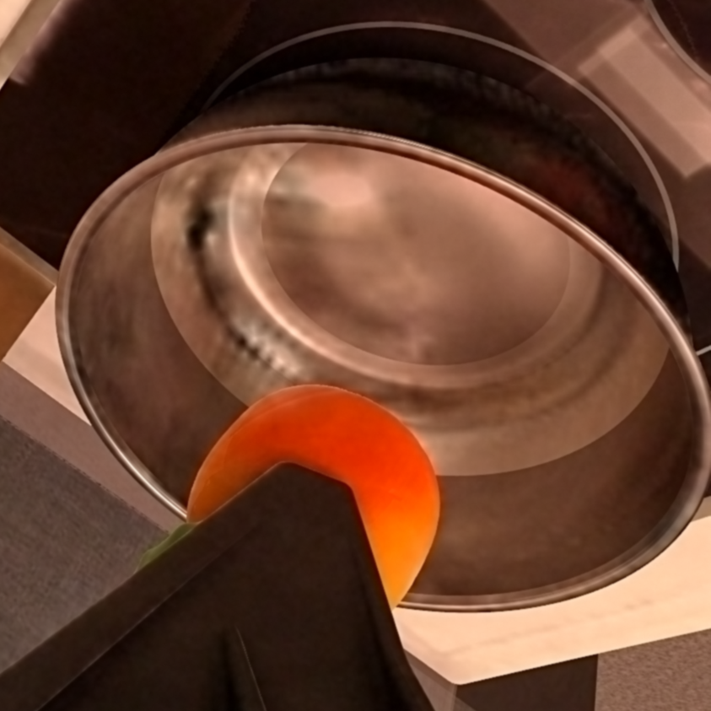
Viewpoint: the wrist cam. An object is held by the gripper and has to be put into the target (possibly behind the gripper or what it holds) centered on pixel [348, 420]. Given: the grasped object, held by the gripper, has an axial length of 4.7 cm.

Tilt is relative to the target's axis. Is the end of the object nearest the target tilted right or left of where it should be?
right
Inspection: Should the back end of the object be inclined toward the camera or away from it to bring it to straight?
The back end should be inclined 19.3° away from the camera.
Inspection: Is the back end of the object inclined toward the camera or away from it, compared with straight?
The back end is inclined 19.3° toward the camera.
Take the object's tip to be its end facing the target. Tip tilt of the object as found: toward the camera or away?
As found, the tip is tilted 19.3° away from the camera.
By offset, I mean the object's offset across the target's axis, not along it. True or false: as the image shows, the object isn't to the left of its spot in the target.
True
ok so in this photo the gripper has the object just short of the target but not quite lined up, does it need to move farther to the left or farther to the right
farther to the left
